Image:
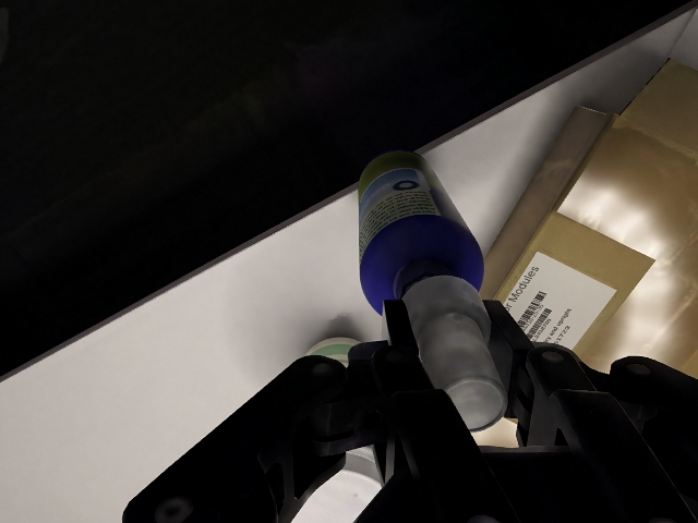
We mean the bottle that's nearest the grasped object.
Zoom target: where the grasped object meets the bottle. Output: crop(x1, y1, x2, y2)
crop(320, 160, 580, 420)
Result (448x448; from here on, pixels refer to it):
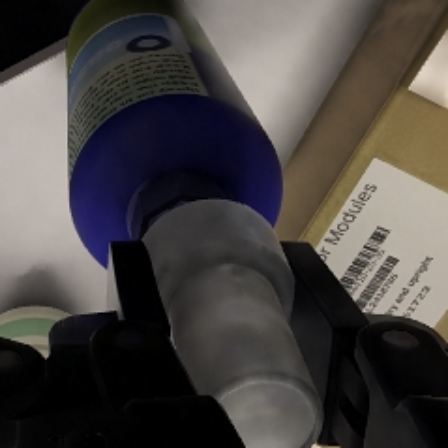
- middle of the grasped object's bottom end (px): [207, 263]
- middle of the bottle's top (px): [189, 243]
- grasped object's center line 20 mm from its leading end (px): [227, 323]
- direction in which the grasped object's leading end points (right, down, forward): [-0.01, -0.44, 0.90]
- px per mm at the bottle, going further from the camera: 4.1
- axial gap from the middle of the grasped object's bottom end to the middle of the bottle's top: 12.7 mm
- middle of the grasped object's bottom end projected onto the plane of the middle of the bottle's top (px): [197, 232]
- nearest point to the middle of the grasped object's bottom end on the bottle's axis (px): [198, 274]
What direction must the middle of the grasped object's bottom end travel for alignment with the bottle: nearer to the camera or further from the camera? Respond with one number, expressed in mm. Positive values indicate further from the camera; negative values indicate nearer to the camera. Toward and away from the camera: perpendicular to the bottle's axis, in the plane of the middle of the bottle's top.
2.0
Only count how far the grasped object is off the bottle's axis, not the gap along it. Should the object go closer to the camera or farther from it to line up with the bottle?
Farther
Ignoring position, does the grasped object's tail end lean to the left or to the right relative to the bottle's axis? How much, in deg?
0°
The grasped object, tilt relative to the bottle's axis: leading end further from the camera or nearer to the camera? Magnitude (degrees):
nearer, 2°
